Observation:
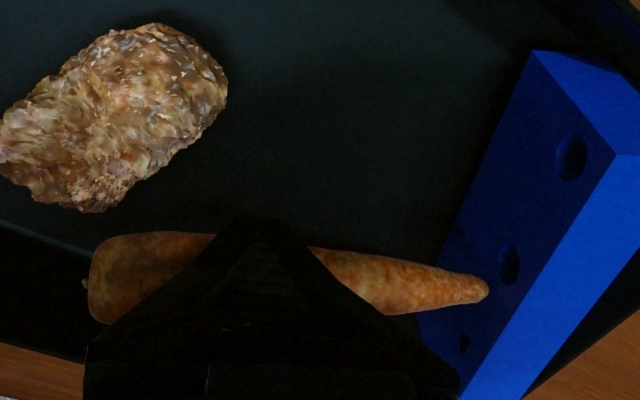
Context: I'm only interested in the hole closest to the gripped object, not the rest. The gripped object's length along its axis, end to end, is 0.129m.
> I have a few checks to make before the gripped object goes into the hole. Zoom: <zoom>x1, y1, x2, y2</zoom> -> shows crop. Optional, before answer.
<zoom>340, 170, 550, 380</zoom>
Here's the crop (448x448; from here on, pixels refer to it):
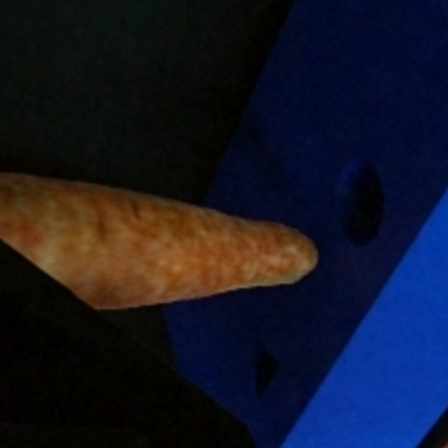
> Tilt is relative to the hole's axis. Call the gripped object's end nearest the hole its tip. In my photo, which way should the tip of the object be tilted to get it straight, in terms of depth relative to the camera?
Toward the camera
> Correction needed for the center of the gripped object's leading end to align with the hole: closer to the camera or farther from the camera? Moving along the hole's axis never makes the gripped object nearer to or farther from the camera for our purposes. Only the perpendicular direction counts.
closer
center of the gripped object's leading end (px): (315,254)
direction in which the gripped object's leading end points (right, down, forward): [0.95, 0.07, 0.29]
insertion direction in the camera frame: [0.98, 0.05, 0.19]
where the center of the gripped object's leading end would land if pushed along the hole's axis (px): (323,255)
